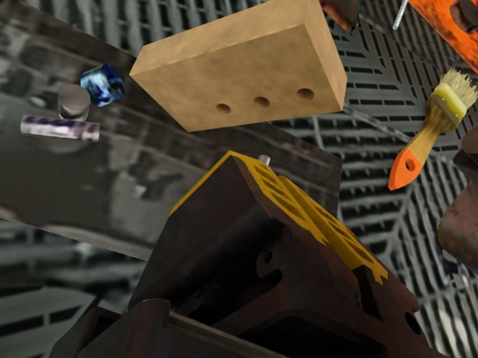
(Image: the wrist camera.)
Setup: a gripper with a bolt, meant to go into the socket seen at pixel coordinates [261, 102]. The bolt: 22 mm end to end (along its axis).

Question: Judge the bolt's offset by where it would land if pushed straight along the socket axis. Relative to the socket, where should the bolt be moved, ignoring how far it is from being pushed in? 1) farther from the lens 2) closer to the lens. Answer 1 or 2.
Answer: 2

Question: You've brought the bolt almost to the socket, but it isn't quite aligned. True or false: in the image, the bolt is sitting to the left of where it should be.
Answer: False

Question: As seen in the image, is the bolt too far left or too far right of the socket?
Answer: Too far right

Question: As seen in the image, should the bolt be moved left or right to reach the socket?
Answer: Left
